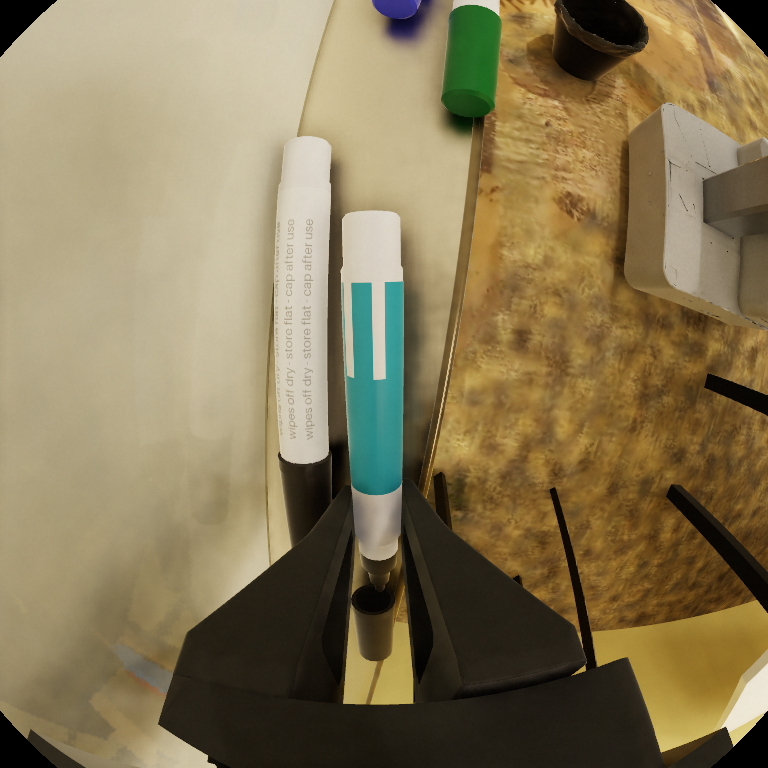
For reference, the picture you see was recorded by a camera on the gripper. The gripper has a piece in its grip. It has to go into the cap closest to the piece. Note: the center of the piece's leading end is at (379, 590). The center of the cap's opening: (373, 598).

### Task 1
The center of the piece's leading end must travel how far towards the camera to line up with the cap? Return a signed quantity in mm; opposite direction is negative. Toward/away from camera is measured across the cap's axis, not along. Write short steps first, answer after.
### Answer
Leading end at (379, 590), cap at (373, 598)
Gap along the axis ≈ 2.8 mm
Pushed straight in, it lands at (379, 595)
Its miss has a component of 3.7 px away from the camera
Scale that way ≈ 1.75 px/mm
Offset = 3.7 / 1.75 = 2.1 mm
Answer: +2.1
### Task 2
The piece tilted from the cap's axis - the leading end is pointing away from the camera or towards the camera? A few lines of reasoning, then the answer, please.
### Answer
Leading end at (379, 590)
50 mm back along its center line: (376, 496)
If it were straight, that would be at (377, 487)
The difference has a component of 7.9 px towards the camera
At about 1.59 px/mm, that's 7.9 / 1.59 = 5.0 mm
Its rear end leans asin(5.0 / 50) = 6° that way, so its leading end points away from the camera
Answer: Away
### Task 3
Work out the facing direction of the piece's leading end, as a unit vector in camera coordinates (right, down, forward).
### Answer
[0.01, 0.94, 0.33]
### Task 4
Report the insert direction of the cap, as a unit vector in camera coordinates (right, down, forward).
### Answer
[0.01, 0.97, 0.23]
